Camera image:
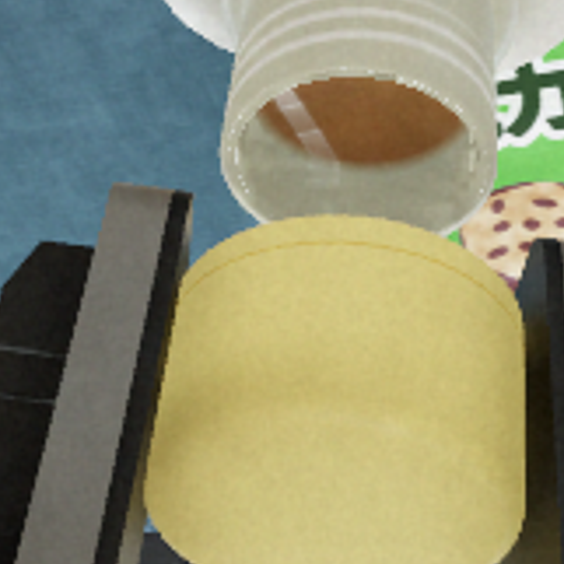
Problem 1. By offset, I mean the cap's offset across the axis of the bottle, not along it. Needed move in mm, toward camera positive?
5.0 mm

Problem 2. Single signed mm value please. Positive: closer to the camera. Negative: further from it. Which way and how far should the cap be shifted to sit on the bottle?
5.0
